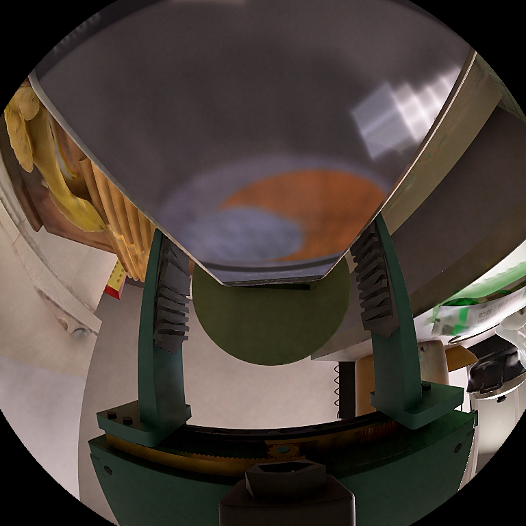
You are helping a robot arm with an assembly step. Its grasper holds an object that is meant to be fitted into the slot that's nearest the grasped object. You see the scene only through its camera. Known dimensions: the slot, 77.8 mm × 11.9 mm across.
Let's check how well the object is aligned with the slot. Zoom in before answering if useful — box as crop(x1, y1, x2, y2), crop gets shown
crop(130, 50, 440, 360)
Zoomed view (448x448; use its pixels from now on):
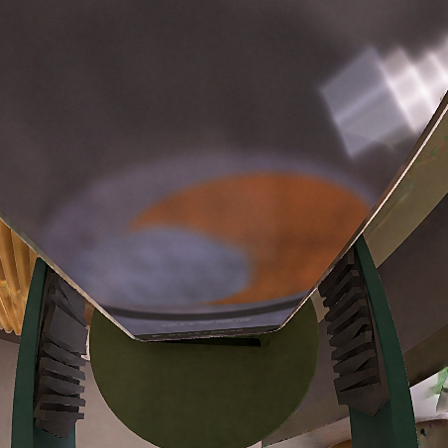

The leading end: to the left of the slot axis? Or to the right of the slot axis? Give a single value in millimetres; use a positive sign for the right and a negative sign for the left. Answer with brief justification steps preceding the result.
Leading end at x=206, y=328, slot at x=202, y=334
Gap along the axis ≈ 15.5 mm
Pushed straight in, it lands at x=207, y=334
Its miss has a component of 4.6 px to the right
Scale that way ≈ 1.75 px/mm
Offset = 4.6 / 1.75 = 2.6 mm
Final answer: +2.6

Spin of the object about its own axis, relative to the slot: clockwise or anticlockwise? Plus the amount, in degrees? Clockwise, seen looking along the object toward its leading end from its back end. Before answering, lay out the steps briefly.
Across its leading end, its midline runs from x=143, y=332 to x=269, y=323
Matched to the slot, that would run from x=144, y=325 to x=269, y=330
So it's rolled about 7° anticlockwise
Final answer: anticlockwise, 7°

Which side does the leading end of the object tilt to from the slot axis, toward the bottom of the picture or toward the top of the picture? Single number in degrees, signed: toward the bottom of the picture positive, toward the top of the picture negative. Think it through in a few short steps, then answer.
Leading end at x=206, y=328
50 mm back along its center line: x=204, y=295
If it were straight, that would be at x=202, y=298
The difference has a component of 3.3 px toward the top of the picture
At about 2.62 px/mm, that's 3.3 / 2.62 = 1.3 mm
Its back end leans asin(1.3 / 50) = 1° that way, so its leading end points toward the bottom of the picture
Final answer: +1

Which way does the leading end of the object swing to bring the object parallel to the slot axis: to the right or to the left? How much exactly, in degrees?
right, 1°

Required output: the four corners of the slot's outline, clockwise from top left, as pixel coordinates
x=137, y=321, x=270, y=326, x=270, y=346, x=135, y=340

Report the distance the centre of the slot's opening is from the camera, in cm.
17.2 cm

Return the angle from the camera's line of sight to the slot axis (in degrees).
12°
